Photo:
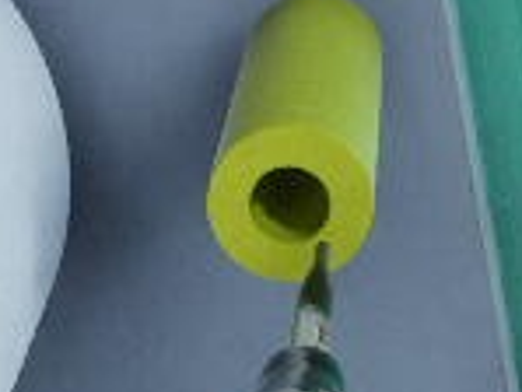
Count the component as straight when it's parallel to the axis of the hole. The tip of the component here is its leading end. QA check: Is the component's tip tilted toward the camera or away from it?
The tip is tilted 2.0° away from the camera.
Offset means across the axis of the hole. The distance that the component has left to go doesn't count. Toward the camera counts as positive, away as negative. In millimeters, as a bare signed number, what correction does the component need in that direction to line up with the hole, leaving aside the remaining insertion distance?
2.9
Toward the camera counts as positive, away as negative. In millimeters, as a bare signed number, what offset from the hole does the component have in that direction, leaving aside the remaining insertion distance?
-2.9
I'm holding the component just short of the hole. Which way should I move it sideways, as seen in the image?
Left.
